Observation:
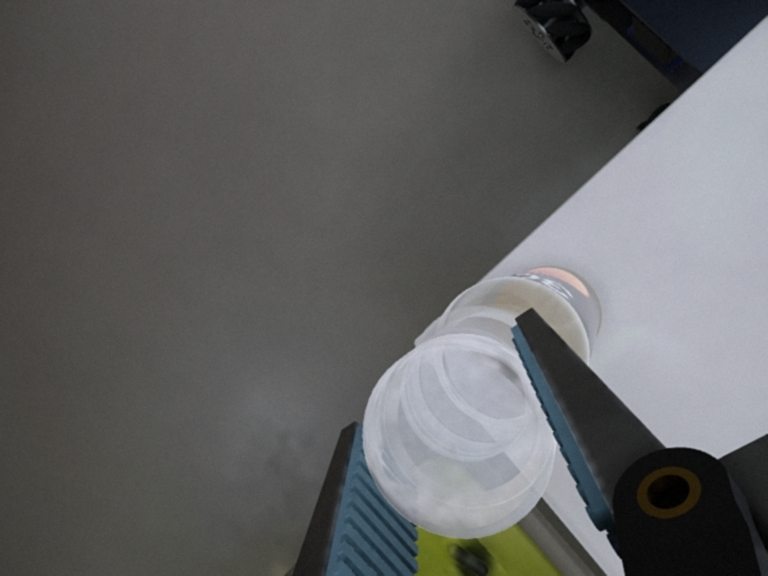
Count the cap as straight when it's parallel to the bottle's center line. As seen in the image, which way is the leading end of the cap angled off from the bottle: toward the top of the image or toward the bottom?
bottom
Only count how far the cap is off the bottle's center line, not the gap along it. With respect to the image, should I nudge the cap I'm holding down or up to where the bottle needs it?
up
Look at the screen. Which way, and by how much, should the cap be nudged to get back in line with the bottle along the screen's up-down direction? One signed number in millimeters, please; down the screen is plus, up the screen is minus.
-4 mm
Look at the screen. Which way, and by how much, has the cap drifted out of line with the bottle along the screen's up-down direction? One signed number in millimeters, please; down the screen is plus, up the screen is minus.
+4 mm
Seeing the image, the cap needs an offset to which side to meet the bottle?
The left
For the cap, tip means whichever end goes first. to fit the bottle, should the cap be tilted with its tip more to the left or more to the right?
right
